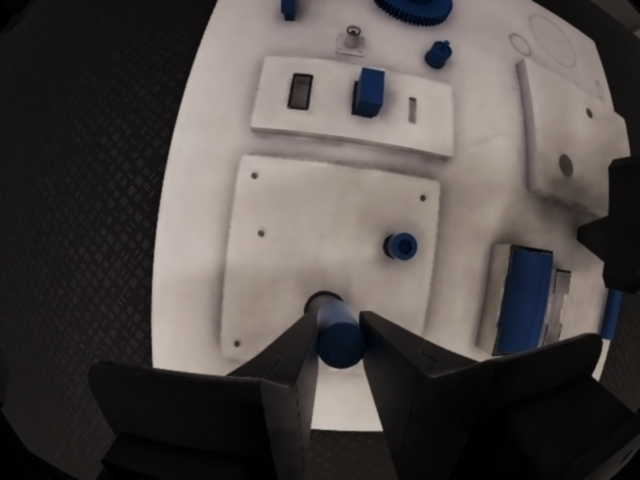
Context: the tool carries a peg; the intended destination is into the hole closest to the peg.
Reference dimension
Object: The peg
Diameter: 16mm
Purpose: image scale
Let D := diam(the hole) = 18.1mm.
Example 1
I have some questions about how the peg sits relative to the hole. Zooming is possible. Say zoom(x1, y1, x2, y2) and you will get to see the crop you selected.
zoom(290, 270, 410, 390)
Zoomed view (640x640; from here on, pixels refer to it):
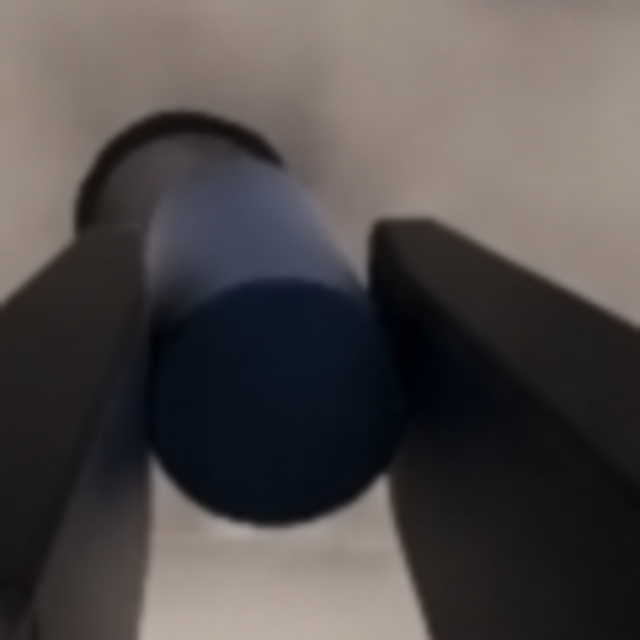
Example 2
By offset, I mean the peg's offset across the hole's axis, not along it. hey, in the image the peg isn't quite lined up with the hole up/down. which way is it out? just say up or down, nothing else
up
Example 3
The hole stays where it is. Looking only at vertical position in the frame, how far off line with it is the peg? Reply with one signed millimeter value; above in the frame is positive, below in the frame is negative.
+1 mm
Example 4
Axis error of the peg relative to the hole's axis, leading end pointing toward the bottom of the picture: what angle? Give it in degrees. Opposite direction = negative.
3
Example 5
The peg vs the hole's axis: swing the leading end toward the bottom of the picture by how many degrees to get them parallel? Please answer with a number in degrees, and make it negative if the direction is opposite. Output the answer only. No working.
-3
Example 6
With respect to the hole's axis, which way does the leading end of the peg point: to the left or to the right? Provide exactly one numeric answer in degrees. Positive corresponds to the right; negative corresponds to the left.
2
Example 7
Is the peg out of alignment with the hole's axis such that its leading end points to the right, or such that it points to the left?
right
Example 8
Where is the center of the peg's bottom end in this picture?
(236, 242)
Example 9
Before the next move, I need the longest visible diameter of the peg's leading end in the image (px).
177 px
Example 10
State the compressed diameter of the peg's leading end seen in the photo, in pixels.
170 px
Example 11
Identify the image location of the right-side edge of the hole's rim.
(283, 223)
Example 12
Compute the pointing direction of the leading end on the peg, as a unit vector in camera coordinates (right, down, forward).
[0.00, 0.05, 1.00]
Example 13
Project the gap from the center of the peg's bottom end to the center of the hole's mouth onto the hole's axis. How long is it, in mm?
Can't tell exactly when looking along the axis: probably 6 to 22 mm. A side view would help.
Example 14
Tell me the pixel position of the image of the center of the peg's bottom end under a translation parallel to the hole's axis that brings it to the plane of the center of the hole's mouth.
(228, 216)
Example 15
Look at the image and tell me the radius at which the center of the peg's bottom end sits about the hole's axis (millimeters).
4 mm
